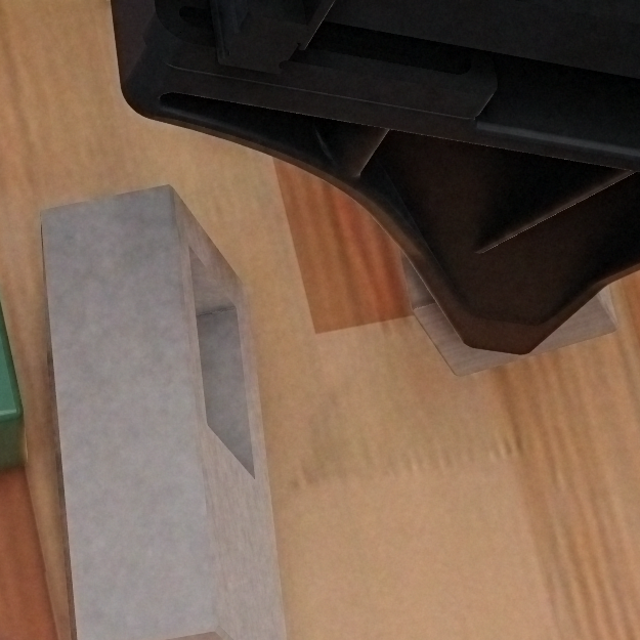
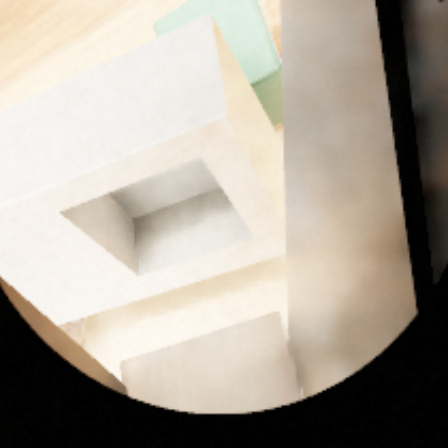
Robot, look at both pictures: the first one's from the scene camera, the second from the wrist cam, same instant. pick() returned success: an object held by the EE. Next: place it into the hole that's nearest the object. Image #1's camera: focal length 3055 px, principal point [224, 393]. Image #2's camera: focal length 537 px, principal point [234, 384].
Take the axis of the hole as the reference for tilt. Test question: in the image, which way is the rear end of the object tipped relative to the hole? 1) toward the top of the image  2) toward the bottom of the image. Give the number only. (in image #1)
1
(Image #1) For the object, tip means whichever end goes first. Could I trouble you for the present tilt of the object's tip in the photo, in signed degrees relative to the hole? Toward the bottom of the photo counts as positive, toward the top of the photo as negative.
+6°
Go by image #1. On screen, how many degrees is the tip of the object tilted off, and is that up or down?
6°, down
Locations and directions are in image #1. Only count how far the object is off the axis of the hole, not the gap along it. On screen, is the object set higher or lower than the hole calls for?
higher
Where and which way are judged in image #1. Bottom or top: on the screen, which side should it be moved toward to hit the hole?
bottom
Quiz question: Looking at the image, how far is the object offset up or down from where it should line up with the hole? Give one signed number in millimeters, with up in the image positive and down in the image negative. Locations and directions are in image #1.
+9.7 mm
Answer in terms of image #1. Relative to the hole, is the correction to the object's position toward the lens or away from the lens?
Toward the lens
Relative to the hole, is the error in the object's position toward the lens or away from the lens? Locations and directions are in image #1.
Away from the lens
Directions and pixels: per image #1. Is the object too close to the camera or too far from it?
Too far
